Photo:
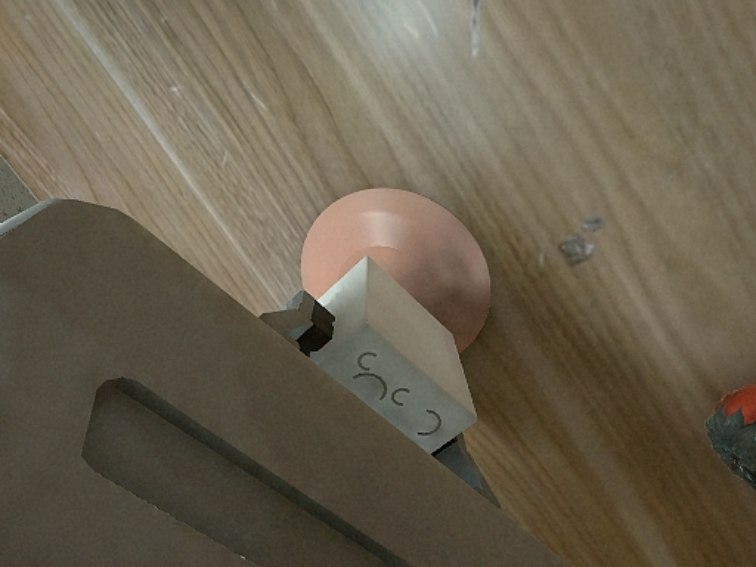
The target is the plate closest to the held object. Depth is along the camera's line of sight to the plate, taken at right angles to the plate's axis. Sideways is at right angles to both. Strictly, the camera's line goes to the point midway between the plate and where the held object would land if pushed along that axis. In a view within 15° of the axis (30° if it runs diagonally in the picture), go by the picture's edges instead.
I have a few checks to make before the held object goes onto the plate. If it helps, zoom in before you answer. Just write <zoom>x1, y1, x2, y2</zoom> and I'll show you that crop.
<zoom>230, 110, 530, 410</zoom>
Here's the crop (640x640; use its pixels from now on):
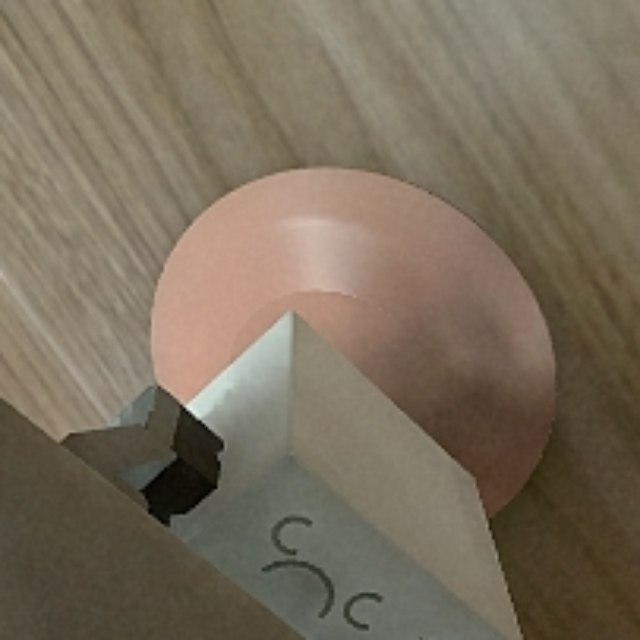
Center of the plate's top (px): (329, 392)
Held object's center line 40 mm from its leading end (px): (290, 605)
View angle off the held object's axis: 31.8°
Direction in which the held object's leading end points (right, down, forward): [-0.02, -0.43, 0.90]
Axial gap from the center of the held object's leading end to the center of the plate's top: 3.3 cm
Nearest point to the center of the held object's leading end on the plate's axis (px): (279, 463)
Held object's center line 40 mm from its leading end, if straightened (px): (211, 597)
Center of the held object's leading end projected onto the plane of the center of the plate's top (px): (339, 405)
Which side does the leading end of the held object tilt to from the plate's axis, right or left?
Left
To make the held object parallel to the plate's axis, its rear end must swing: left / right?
Left
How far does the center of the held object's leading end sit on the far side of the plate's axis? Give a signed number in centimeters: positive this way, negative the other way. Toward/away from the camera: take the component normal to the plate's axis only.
0.1
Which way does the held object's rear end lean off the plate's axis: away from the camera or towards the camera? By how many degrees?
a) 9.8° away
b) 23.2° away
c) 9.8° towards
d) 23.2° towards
c
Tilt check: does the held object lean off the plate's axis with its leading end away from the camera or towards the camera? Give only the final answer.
Away
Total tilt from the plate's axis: 19.3°
